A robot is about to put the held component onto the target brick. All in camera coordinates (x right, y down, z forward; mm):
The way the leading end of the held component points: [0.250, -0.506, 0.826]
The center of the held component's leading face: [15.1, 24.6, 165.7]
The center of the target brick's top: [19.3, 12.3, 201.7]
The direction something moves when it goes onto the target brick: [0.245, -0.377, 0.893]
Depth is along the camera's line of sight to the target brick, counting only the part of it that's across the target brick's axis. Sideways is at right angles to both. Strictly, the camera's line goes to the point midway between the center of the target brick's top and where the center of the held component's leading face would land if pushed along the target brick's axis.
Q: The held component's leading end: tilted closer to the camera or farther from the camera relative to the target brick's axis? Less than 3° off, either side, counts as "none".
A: Closer
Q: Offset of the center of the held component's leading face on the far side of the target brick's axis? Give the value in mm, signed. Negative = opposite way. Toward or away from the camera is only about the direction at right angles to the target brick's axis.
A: -3.8
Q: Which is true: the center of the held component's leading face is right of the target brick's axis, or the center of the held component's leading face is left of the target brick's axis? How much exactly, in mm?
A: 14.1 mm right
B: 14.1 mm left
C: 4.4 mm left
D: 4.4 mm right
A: D
